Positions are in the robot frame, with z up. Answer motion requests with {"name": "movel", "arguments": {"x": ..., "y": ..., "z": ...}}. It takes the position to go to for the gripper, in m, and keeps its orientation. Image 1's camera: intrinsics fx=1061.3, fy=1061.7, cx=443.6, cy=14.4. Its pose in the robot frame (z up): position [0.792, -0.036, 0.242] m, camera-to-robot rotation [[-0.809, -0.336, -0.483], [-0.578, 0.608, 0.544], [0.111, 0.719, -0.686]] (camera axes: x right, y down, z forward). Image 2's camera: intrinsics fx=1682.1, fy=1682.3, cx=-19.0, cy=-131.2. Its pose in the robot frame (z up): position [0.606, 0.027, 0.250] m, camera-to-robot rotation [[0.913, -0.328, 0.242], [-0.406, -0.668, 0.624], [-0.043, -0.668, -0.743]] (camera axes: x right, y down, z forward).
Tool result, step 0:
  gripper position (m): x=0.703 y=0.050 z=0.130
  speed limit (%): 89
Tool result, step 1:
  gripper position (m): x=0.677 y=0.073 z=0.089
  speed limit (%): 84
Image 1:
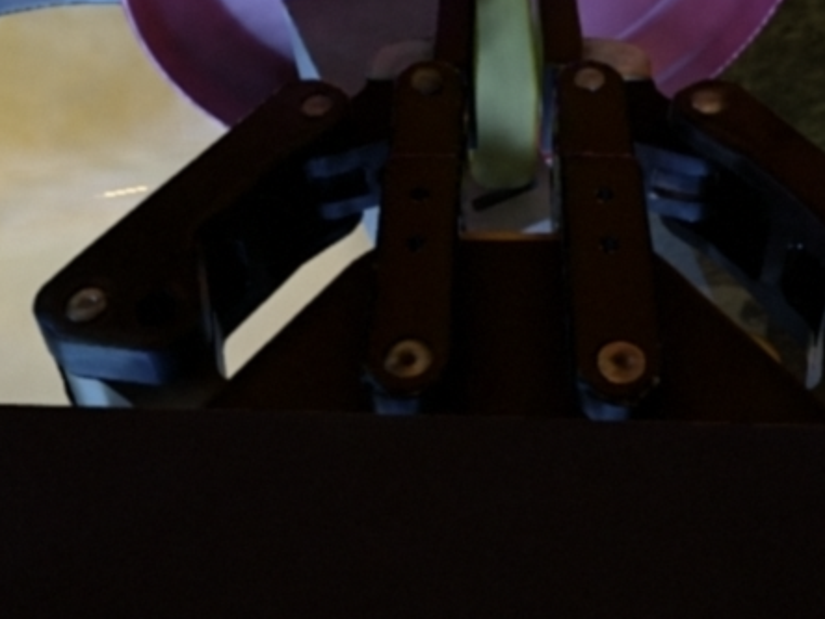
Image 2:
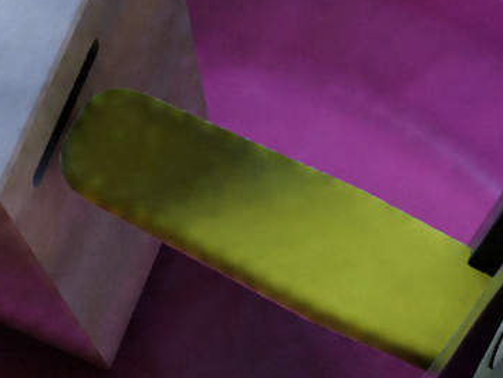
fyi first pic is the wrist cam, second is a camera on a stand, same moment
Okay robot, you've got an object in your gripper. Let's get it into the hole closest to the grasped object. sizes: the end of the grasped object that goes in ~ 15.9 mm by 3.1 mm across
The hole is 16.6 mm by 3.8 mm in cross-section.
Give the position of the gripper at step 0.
x=0.703 y=0.050 z=0.130

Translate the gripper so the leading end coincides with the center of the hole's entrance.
{"name": "movel", "arguments": {"x": 0.677, "y": 0.074, "z": 0.091}}

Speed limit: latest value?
84%

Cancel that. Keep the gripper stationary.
{"name": "movel", "arguments": {"x": 0.677, "y": 0.073, "z": 0.089}}
